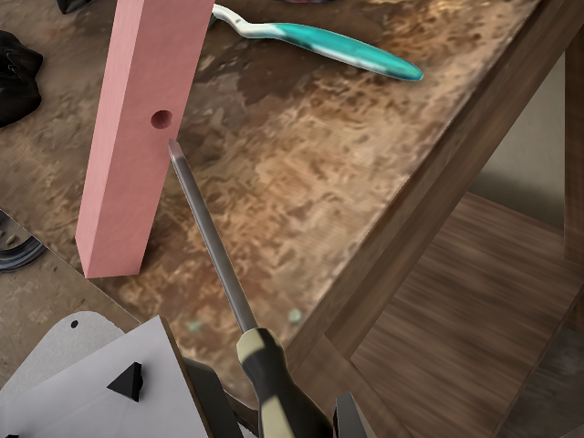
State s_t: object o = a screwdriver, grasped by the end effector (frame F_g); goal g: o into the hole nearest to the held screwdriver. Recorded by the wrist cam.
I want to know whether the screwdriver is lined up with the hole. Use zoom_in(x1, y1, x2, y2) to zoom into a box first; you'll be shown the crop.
zoom_in(120, 90, 230, 200)
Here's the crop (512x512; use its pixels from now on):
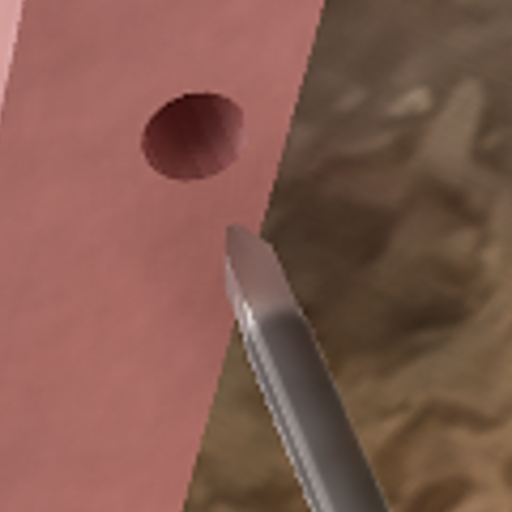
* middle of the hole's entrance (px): [195, 137]
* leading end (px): [231, 228]
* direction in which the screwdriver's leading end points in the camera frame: [-0.38, -0.71, 0.60]
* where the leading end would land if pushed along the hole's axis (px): [204, 166]
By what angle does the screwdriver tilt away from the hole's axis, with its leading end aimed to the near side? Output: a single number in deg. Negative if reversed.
1.3
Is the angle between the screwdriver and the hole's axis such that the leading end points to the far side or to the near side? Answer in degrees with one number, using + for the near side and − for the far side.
1.3
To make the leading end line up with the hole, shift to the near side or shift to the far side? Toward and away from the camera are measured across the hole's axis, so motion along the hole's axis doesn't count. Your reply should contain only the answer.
near side
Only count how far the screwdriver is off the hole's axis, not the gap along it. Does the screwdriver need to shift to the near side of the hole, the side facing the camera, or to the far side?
near
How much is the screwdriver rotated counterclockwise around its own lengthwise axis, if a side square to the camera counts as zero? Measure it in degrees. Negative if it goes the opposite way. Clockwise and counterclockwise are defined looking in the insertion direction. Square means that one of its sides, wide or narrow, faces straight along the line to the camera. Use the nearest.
-16.5
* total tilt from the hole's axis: 1.6 deg
